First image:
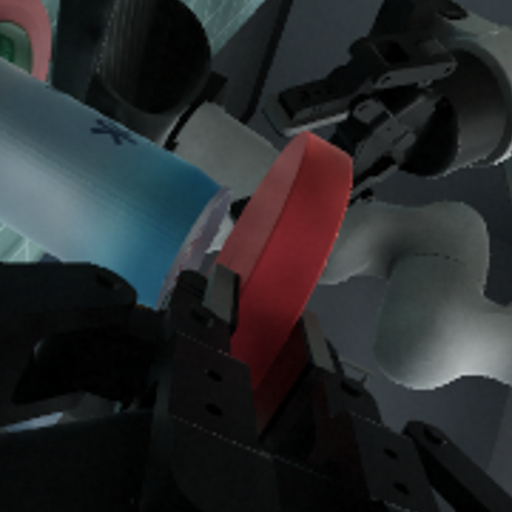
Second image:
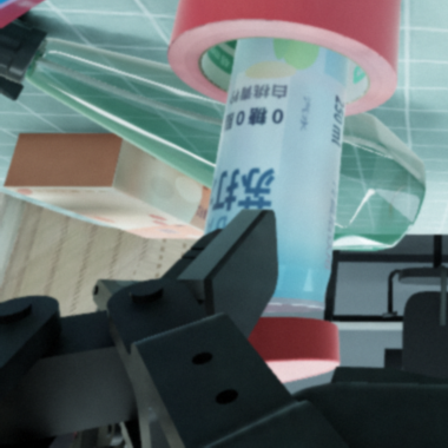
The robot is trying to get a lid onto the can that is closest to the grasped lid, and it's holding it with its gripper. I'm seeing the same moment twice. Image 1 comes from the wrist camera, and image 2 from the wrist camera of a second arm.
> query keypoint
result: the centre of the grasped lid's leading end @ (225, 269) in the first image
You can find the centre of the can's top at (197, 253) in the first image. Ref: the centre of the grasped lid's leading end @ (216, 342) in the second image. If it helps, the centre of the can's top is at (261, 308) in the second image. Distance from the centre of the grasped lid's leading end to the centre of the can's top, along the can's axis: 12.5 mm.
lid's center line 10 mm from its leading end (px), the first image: (254, 285)
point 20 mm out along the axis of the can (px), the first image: (249, 282)
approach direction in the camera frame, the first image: [-0.88, -0.46, 0.08]
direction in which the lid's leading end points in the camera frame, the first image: [-0.87, -0.49, -0.10]
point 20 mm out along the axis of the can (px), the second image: (254, 363)
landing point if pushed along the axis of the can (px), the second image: (221, 309)
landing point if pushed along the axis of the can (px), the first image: (189, 249)
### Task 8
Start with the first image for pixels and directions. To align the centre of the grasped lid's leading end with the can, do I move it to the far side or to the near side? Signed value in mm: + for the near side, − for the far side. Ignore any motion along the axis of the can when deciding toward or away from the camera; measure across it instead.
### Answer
-22.6
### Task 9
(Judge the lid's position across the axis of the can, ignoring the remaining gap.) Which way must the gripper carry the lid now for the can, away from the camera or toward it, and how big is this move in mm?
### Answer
Away from the camera, 22.6 mm.
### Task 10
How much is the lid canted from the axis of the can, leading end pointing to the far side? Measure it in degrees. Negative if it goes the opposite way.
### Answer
-10
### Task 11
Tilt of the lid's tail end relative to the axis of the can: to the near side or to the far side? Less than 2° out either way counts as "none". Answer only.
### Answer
far side
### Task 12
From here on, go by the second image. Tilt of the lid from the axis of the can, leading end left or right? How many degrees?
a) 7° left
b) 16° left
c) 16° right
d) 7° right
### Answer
a
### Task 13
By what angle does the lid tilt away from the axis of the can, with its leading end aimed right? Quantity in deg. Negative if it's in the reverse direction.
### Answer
-7
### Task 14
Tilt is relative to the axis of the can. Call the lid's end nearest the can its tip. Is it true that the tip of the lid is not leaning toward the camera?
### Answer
Yes
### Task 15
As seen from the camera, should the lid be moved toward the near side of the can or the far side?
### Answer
near
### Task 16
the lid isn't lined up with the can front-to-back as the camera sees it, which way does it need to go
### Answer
forward, toward the camera
